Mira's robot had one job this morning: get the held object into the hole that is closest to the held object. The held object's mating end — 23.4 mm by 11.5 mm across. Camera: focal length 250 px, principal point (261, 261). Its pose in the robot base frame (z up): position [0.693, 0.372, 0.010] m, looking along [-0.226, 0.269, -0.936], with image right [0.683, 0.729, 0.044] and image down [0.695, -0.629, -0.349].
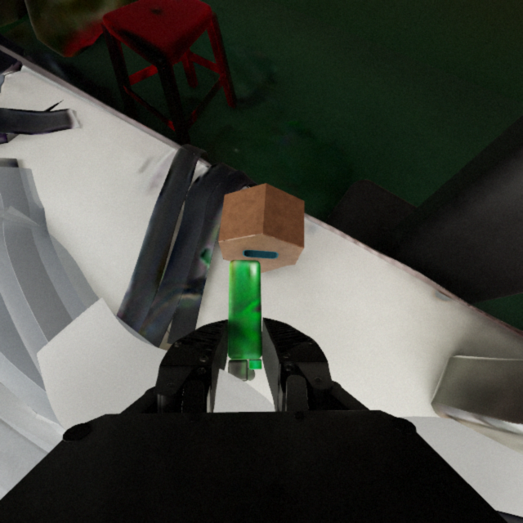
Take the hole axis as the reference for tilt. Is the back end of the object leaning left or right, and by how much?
Right, 4°

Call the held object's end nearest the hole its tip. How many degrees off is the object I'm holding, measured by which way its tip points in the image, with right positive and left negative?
-4°

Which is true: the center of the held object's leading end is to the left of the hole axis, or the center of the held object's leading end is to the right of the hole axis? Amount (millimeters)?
11.4 mm left

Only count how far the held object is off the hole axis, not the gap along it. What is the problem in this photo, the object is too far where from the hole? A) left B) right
A

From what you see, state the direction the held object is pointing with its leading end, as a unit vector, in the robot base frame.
[-0.73, 0.68, 0.07]

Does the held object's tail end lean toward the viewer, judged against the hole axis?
no

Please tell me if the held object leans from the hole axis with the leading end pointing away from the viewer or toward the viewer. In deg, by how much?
4 degrees toward

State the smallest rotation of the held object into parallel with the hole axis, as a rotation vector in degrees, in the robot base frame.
[-3, -3, -4]

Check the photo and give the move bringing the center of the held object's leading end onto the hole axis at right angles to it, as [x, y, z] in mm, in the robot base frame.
[8.2, 7.8, -8.8]

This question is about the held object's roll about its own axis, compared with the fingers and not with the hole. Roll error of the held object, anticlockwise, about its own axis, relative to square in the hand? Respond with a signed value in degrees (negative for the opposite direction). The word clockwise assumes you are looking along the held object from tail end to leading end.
-2

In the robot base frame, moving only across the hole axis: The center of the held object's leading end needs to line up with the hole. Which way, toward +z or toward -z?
-z

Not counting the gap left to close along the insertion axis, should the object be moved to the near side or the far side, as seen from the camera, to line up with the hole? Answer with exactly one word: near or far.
far

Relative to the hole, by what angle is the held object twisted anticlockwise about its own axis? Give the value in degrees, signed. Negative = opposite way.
-3

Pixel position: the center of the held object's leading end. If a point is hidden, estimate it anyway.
(244, 260)

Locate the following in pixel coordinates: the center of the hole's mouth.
(260, 254)

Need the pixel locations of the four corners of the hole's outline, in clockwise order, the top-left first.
(243, 249), (277, 252), (275, 258), (244, 256)

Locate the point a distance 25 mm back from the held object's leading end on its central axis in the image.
(244, 294)

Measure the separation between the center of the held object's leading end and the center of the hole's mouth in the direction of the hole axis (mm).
9.5

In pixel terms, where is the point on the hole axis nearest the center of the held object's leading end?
(259, 265)

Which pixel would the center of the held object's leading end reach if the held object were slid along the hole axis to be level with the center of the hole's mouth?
(245, 249)
